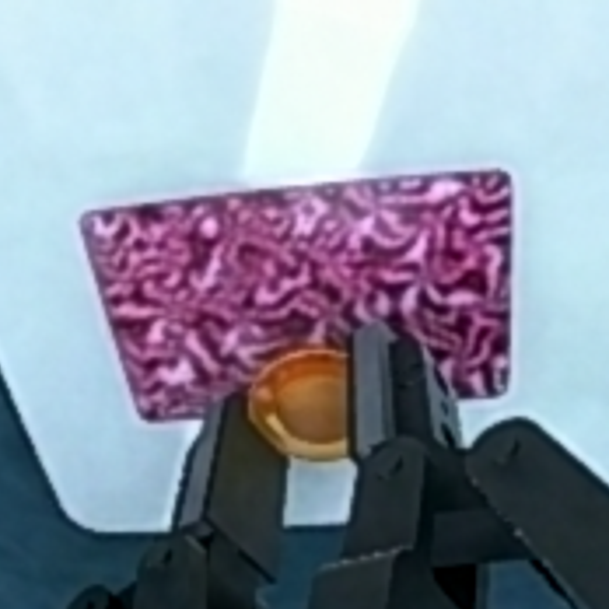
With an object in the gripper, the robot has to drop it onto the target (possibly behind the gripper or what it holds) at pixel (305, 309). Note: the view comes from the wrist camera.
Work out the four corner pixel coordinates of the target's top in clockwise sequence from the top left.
(73, 213), (513, 168), (509, 397), (140, 424)
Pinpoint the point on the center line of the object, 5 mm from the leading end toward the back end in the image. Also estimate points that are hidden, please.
(320, 412)
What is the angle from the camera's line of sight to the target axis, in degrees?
33
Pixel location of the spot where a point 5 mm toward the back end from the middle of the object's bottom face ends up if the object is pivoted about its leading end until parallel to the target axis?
(320, 412)
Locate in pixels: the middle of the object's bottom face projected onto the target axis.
(303, 340)
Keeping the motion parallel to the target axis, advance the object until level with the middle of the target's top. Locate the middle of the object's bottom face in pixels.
(322, 364)
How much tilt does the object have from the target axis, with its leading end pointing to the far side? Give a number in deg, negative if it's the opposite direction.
-1
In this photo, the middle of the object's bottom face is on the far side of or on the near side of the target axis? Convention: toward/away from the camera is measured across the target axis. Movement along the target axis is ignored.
Far side
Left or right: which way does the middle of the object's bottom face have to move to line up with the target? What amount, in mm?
4.2 mm left
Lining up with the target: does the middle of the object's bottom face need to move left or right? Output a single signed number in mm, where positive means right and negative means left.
-4.2
